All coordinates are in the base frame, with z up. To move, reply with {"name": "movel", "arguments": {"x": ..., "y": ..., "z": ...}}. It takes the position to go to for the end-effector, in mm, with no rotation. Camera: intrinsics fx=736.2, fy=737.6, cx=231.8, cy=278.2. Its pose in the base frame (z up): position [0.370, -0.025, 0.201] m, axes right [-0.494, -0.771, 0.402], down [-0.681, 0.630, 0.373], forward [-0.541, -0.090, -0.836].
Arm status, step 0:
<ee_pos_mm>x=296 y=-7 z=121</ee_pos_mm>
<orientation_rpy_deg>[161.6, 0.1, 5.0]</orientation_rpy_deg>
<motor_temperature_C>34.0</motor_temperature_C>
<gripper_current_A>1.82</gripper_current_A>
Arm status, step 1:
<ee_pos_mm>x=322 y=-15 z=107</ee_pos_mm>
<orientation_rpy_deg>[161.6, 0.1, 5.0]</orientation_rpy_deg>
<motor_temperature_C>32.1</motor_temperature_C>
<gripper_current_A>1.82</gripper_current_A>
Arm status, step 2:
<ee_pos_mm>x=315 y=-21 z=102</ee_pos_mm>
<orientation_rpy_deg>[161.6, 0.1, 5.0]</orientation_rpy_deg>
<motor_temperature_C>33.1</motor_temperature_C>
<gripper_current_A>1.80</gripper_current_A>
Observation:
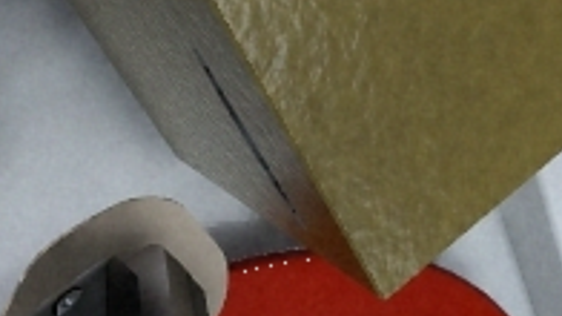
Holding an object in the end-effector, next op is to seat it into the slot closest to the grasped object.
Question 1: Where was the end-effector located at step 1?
x=322 y=-15 z=107
